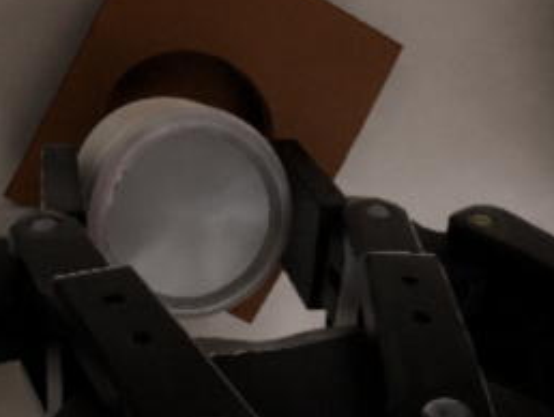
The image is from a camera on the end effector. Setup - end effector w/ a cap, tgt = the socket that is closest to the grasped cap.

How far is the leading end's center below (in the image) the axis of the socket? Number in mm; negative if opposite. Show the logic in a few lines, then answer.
Leading end at x=165, y=195, socket at x=185, y=140
Gap along the axis ≈ 23.4 mm
Pushed straight in, it lands at x=160, y=178
Its miss has a component of 37.5 px down in the image
Scale that way ≈ 3.88 px/mm
Offset = 37.5 / 3.88 = 9.7 mm
Final answer: 9.7
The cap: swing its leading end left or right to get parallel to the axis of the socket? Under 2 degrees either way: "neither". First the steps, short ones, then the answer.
Leading end at x=165, y=195
20 mm back along its center line: x=180, y=214
If it were straight, that would be at x=169, y=214
The difference has a component of 10.2 px right
At about 4.94 px/mm, that's 10.2 / 4.94 = 2.1 mm
Its tail end leans asin(2.1 / 20) = 6° that way, so its leading end points left
Final answer: right
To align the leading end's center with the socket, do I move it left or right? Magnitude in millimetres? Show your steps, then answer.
Leading end at x=165, y=195, socket at x=185, y=140
Gap along the axis ≈ 23.4 mm
Pushed straight in, it lands at x=160, y=178
Its miss has a component of 23.7 px left
Scale that way ≈ 3.9 px/mm
Offset = 23.7 / 3.9 = 6.1 mm
Final answer: right, 6.1 mm
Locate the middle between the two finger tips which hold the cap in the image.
x=169, y=180
